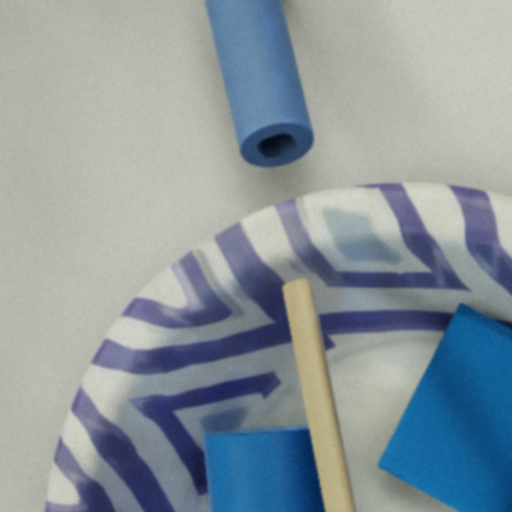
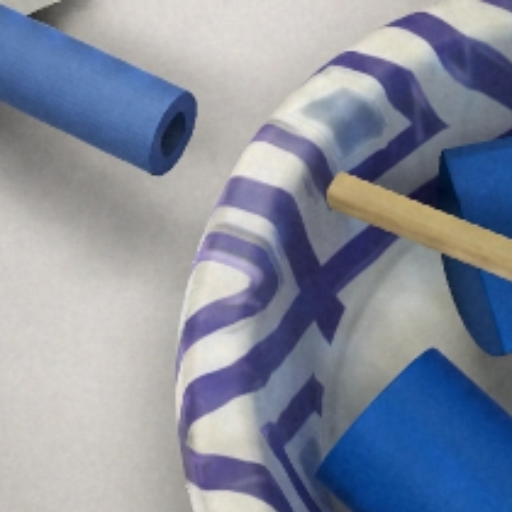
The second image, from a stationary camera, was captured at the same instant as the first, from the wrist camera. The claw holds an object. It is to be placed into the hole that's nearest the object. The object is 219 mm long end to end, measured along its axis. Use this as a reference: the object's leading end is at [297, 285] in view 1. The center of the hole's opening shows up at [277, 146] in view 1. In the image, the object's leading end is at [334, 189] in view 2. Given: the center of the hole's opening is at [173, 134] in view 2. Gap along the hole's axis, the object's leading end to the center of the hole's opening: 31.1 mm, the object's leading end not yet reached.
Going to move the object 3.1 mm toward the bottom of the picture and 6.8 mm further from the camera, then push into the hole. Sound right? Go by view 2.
Not yet. Tilt the object's tail end 2.9 degrees toward the bottom of the picture and 6.2 degrees further from the camera, pivoting on its leading end. Then make that move, and slide it straight in.
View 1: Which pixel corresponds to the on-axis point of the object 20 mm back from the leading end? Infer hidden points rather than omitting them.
[316, 386]
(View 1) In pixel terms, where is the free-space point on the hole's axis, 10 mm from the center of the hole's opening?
[288, 194]
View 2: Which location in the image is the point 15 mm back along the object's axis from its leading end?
[418, 223]
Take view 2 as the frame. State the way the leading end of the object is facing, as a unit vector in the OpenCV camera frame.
[-0.86, -0.41, 0.31]
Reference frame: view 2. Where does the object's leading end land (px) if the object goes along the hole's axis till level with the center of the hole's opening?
[165, 109]
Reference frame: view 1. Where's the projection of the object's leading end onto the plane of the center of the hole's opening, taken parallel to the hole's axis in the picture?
[259, 128]
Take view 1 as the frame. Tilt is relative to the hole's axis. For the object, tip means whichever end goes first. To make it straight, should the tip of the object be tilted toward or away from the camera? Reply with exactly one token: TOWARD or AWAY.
TOWARD
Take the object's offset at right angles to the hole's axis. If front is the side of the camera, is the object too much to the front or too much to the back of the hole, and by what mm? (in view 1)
Too much to the front, 7.1 mm.
